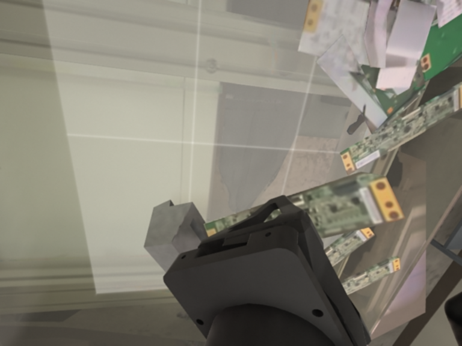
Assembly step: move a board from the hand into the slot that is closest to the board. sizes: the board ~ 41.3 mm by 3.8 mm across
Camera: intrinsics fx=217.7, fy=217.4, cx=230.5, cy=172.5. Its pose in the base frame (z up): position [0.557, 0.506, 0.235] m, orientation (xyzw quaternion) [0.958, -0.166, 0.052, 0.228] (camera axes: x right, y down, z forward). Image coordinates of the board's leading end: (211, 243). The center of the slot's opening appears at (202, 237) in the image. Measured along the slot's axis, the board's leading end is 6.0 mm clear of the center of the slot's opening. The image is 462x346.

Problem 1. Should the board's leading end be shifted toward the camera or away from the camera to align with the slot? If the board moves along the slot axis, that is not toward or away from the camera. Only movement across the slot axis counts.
toward
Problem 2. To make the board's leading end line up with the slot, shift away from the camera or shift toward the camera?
toward
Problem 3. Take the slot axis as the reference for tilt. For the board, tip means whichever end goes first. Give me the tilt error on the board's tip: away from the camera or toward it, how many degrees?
Away from the camera, 6.9°
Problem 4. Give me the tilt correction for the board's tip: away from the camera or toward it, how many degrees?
Toward the camera, 6.9°
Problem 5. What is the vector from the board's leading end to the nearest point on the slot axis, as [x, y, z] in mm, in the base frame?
[-1.0, 9.1, 0.2]
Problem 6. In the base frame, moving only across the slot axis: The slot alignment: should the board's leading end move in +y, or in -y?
+y
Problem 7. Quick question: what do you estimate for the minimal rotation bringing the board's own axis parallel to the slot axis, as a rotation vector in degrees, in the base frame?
[4, -1, -9]
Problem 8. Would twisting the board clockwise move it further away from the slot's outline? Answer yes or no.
Yes
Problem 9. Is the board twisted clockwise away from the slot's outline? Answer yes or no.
Yes
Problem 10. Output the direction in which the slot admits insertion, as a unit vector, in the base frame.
[-0.91, -0.09, -0.40]
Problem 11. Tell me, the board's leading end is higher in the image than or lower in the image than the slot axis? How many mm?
6 mm lower
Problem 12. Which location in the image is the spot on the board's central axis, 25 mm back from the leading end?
(232, 237)
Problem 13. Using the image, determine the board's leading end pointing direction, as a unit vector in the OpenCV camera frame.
[-0.82, 0.37, 0.44]
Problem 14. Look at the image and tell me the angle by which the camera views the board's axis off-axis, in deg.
53.3
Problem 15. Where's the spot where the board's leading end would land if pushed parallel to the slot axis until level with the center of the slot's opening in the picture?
(206, 243)
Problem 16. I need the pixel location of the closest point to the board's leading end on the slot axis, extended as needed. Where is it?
(207, 237)
